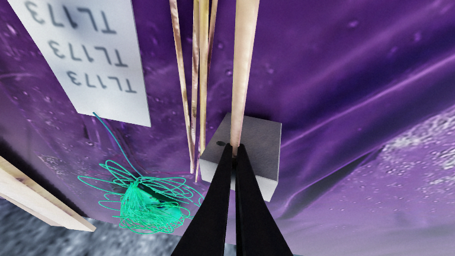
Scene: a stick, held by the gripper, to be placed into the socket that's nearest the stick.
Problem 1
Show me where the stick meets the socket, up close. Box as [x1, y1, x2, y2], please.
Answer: [190, 100, 290, 200]
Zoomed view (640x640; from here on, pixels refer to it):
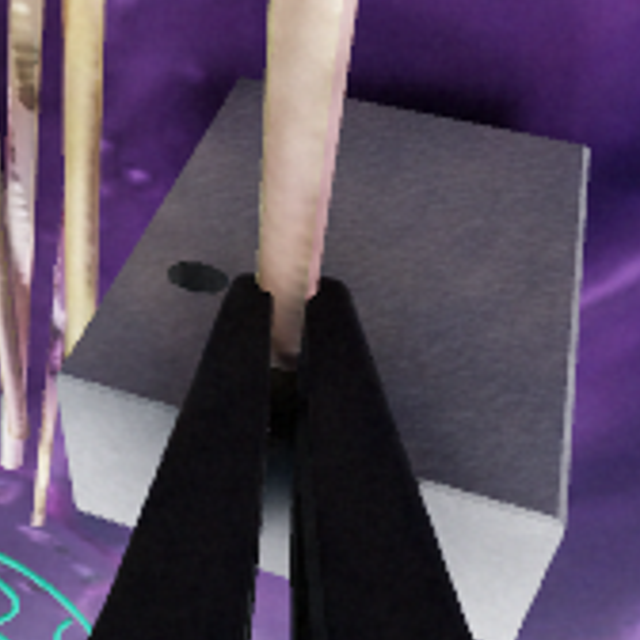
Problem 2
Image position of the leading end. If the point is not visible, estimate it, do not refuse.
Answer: (280, 355)
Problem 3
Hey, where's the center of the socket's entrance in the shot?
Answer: (197, 277)
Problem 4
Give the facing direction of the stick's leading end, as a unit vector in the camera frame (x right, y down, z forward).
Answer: [0.01, 0.52, 0.85]
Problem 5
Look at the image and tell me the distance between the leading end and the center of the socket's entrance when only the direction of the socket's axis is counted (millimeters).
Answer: 1
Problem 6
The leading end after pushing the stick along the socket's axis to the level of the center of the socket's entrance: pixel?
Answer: (279, 361)
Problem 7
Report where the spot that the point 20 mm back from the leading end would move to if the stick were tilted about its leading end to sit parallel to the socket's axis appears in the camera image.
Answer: (293, 193)
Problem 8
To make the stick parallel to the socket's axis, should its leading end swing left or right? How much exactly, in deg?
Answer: 1 degree left
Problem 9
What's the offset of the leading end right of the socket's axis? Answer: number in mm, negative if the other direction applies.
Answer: 8
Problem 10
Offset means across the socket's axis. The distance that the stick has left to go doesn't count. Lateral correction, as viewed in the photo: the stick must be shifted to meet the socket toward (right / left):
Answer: Left
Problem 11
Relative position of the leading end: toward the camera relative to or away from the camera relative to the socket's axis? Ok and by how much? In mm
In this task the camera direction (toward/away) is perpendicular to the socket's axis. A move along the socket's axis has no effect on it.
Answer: 11 mm toward
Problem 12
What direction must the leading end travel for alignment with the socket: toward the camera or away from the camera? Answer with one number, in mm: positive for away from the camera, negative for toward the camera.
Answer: 11
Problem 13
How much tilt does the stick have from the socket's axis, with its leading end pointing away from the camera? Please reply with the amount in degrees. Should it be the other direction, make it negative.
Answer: 19
